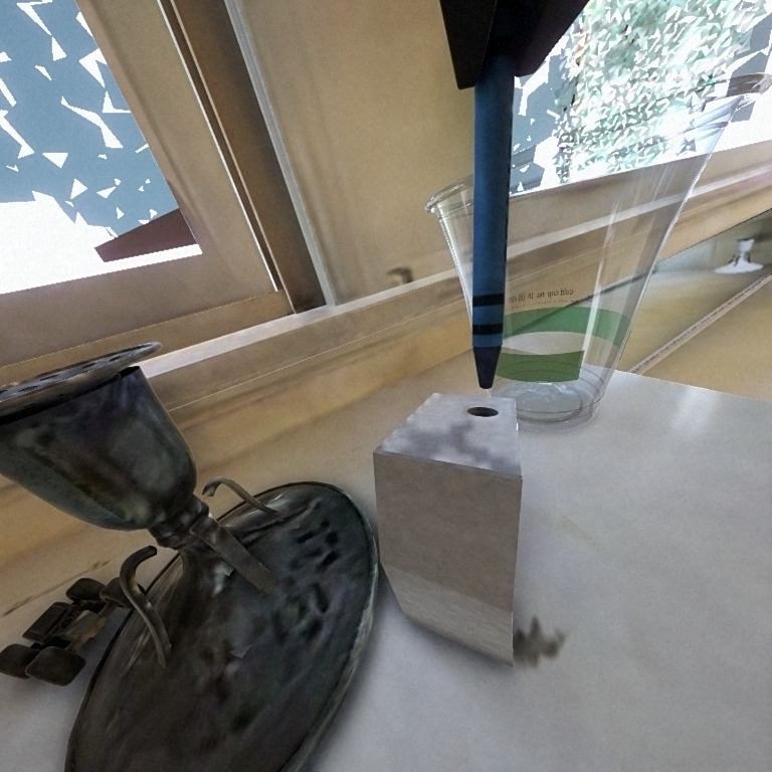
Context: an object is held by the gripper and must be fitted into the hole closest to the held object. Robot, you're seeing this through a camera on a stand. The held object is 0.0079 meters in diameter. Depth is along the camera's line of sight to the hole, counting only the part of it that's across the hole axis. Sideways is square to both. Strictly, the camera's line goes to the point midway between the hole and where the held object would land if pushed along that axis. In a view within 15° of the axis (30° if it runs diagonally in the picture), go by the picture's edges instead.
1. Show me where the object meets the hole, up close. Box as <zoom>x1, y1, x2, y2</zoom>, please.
<zoom>370, 250, 580, 460</zoom>
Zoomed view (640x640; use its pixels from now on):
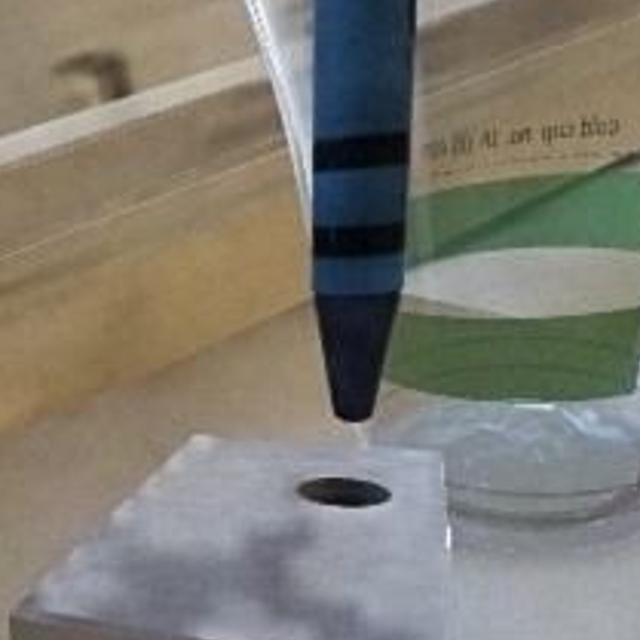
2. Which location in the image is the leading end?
x=353, y=418
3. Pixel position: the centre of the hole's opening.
x=342, y=491
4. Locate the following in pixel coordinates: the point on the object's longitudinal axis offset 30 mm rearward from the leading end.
x=362, y=79
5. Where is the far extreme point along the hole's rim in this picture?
x=343, y=478
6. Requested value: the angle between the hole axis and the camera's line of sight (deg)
71°
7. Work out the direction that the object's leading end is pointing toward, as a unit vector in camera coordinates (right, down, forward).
[0.09, 0.95, 0.29]
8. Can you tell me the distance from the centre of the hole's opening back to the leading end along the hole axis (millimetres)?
7 mm
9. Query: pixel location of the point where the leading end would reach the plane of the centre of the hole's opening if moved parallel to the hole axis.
x=350, y=489
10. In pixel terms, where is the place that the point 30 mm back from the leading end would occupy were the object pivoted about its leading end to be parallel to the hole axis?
x=366, y=82
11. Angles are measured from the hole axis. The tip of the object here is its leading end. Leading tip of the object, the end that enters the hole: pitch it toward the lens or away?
Toward the lens
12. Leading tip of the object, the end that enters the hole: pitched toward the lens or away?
Away
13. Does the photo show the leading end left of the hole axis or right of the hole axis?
right
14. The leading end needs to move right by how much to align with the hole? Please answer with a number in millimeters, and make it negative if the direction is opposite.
-1
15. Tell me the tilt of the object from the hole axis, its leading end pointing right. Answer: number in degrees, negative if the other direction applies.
1
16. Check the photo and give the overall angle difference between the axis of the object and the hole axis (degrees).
5°
